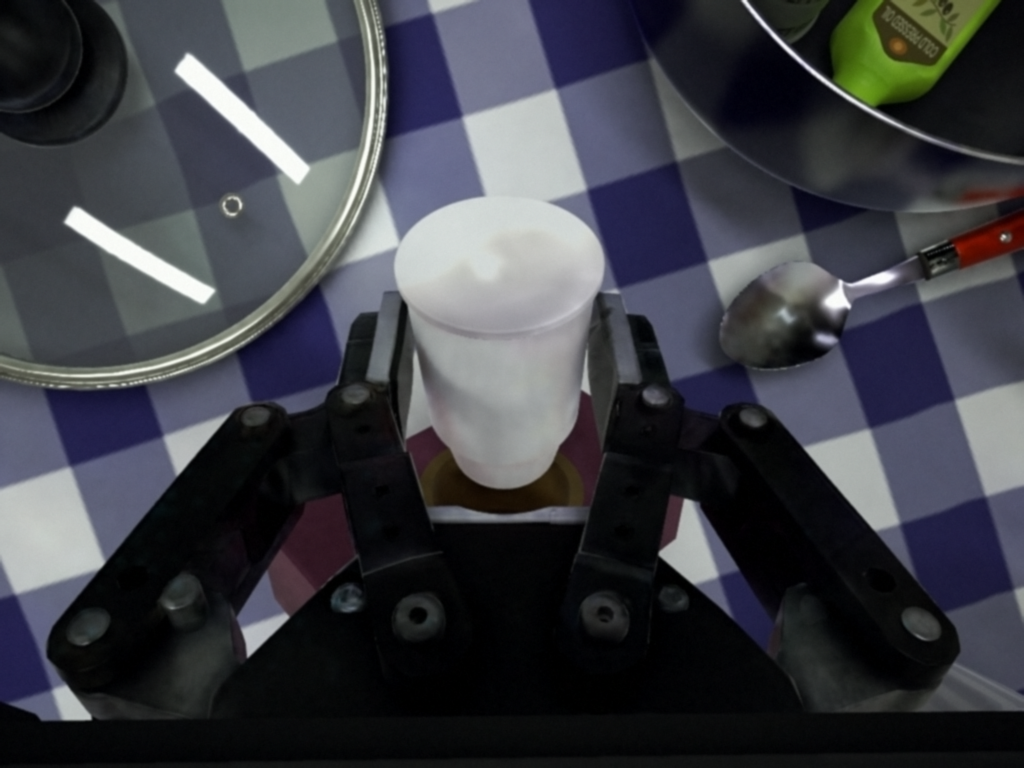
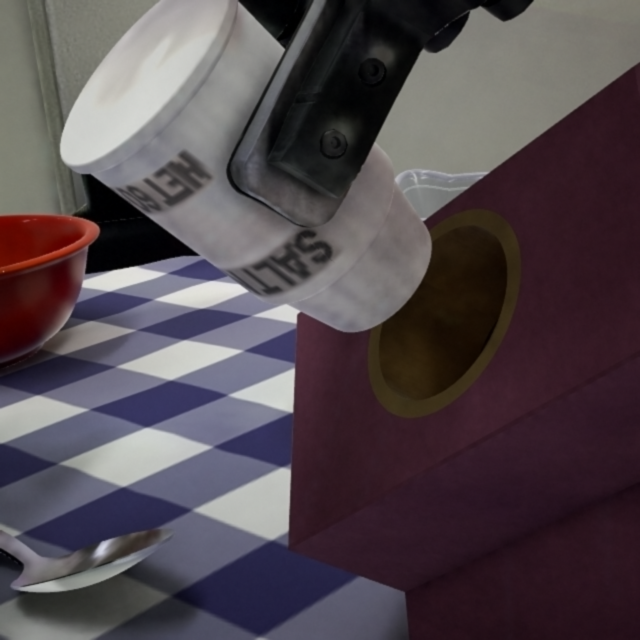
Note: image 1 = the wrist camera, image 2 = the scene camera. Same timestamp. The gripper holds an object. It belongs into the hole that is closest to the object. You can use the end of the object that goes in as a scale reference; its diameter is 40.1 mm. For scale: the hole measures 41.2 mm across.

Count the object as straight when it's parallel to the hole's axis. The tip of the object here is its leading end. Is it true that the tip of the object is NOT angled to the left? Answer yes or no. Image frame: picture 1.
yes
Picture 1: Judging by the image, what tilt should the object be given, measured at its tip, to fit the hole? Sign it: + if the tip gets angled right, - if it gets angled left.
-2°
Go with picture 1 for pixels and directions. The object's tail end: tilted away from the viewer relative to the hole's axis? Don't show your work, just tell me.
No
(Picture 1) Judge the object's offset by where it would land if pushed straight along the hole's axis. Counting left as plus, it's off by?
-1.0 mm
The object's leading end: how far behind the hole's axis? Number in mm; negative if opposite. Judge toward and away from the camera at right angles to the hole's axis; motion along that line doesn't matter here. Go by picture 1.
-0.5
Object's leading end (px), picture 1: [504, 450]
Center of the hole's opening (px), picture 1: [500, 488]
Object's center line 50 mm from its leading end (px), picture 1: [501, 324]
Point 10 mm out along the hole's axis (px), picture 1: [501, 463]
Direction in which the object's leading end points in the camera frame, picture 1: [0.01, 0.66, 0.75]
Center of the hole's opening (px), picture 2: [440, 311]
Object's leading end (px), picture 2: [384, 280]
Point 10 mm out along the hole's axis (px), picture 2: [405, 294]
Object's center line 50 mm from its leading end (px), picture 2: [218, 135]
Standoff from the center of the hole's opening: 15.7 mm
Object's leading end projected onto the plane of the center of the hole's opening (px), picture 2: [438, 308]
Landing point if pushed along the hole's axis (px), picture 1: [504, 490]
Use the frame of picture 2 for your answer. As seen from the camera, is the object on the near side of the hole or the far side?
far
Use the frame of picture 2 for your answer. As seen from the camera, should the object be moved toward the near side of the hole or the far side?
near
